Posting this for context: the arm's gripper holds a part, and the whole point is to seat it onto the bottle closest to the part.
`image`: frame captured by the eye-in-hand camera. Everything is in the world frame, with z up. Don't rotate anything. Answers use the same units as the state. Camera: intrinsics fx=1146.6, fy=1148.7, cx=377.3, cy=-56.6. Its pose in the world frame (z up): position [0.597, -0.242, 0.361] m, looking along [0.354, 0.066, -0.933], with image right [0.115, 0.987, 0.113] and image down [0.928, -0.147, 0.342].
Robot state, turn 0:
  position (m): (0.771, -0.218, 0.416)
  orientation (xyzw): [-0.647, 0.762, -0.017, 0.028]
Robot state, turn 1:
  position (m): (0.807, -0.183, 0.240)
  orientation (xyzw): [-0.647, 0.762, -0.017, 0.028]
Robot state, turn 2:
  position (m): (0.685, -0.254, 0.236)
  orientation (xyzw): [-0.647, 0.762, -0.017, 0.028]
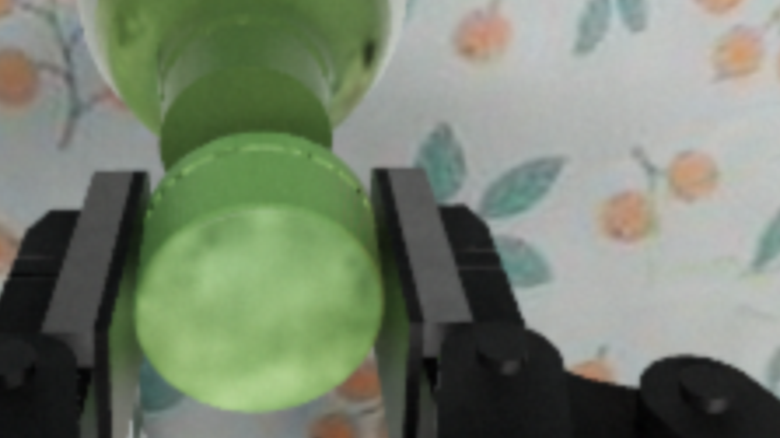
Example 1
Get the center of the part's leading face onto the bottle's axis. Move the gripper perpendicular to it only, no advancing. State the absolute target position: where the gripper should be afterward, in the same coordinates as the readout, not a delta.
(0.682, -0.255, 0.236)
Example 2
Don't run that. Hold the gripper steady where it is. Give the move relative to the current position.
(0.000, 0.000, 0.000)
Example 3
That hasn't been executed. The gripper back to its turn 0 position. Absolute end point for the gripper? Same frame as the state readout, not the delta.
(0.771, -0.218, 0.416)
